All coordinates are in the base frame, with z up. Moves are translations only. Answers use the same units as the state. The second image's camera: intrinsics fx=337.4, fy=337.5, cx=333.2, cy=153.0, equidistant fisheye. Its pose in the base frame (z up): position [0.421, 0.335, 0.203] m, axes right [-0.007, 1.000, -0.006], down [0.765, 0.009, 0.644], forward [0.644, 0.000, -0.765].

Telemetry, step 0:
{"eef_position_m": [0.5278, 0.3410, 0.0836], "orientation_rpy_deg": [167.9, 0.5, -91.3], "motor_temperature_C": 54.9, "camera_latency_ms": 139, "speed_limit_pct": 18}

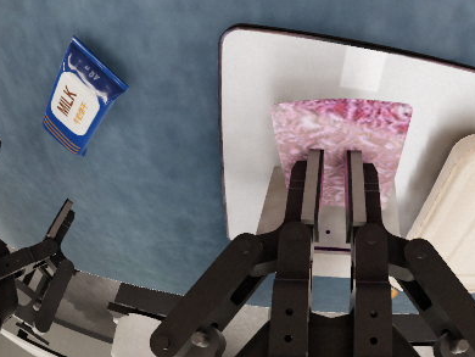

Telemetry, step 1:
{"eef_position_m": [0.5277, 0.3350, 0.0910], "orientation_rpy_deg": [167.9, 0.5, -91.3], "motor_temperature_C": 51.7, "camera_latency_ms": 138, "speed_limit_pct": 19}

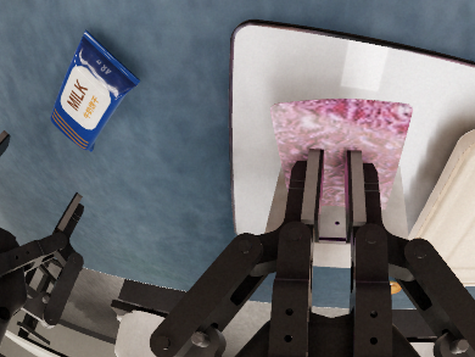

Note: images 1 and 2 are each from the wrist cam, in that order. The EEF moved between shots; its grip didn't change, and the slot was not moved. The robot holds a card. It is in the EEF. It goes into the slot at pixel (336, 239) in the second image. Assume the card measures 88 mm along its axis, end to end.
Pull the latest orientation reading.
[167.9, 0.5, -91.3]
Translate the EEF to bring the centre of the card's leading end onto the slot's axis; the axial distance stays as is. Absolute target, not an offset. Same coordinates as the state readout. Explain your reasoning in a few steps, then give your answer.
Now at [0.5277, 0.3350, 0.0910]
Move by [0.0000, -0.0007, 0.0088]
x: 0.5277 + 0.0000 = 0.5277
y: 0.3350 - 0.0007 = 0.3343
z: 0.0910 + 0.0088 = 0.0998
=> [0.5277, 0.3343, 0.0998]
